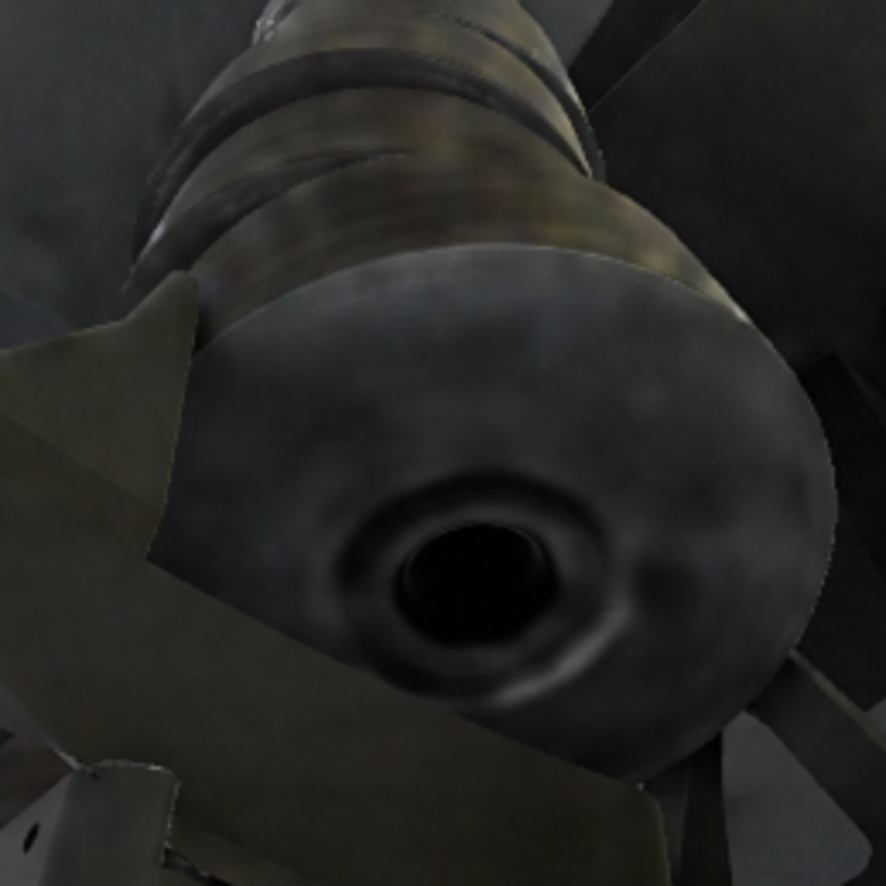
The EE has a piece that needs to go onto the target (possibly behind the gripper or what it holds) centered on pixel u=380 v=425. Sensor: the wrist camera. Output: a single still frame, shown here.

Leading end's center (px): [444, 441]
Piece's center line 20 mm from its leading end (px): [459, 510]
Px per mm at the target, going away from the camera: 5.0
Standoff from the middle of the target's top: 11.0 mm
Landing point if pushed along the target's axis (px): [443, 406]

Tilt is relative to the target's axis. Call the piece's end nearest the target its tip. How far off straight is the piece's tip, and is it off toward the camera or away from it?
2°, away from the camera

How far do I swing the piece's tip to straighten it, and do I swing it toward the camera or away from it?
2°, toward the camera

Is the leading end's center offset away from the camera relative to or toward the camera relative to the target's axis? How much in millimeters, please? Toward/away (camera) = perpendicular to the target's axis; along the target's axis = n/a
4.2 mm toward

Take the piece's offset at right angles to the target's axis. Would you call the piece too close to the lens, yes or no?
Yes

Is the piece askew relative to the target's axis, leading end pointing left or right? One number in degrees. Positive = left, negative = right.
6
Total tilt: 6 degrees
